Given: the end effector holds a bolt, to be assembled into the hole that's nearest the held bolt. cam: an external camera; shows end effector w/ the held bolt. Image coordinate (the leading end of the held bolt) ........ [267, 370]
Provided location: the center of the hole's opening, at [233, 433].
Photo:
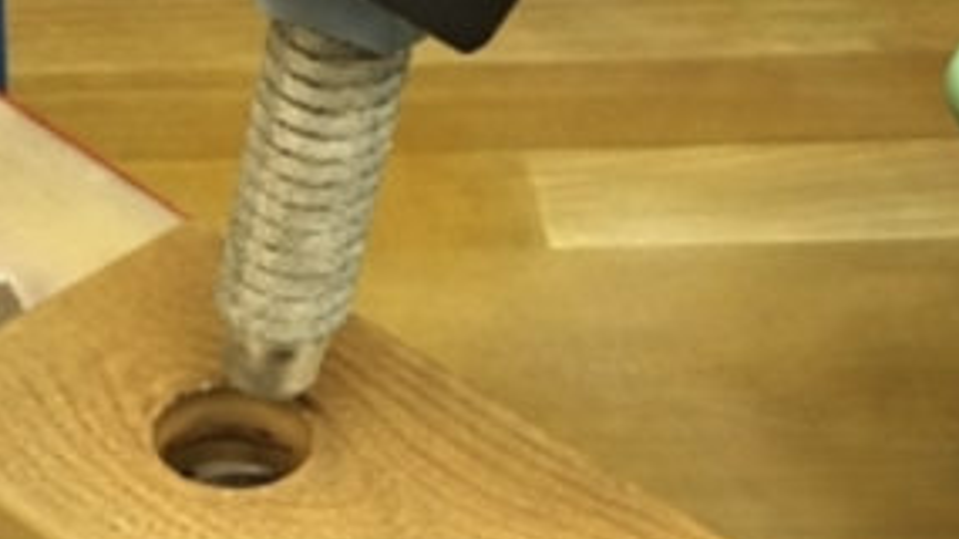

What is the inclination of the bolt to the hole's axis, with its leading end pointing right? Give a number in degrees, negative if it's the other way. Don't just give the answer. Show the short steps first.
Leading end at [267, 370]
30 mm back along its center line: [327, 93]
If it were straight, that would be at [277, 74]
The difference has a component of 50.2 px right
At about 12.65 px/mm, that's 50.2 / 12.65 = 4.0 mm
Its rear end leans asin(4.0 / 30) = 8° that way, so its leading end points left
=> -8
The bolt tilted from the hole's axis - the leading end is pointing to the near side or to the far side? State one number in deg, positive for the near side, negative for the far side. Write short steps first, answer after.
If it were straight, the bolt would be seen about 51° from end-on
It's seen about 48° from end-on
Its rear end leans 51 - 48 = 3° to the near side, so its leading end points to the far side
=> -3
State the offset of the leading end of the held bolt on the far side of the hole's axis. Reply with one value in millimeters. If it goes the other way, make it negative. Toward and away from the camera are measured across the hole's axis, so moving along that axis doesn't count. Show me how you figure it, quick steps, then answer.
Leading end at [267, 370], hole at [233, 433]
Gap along the axis ≈ 3.3 mm
Pushed straight in, it lands at [266, 400]
Its miss has a component of 34.6 px to the far side
Scale that way ≈ 7.51 px/mm
Offset = 34.6 / 7.51 = 4.6 mm
=> 4.6
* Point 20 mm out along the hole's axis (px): [238, 243]
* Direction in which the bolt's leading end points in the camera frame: [-0.14, 0.74, 0.66]
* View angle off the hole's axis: 50 deg
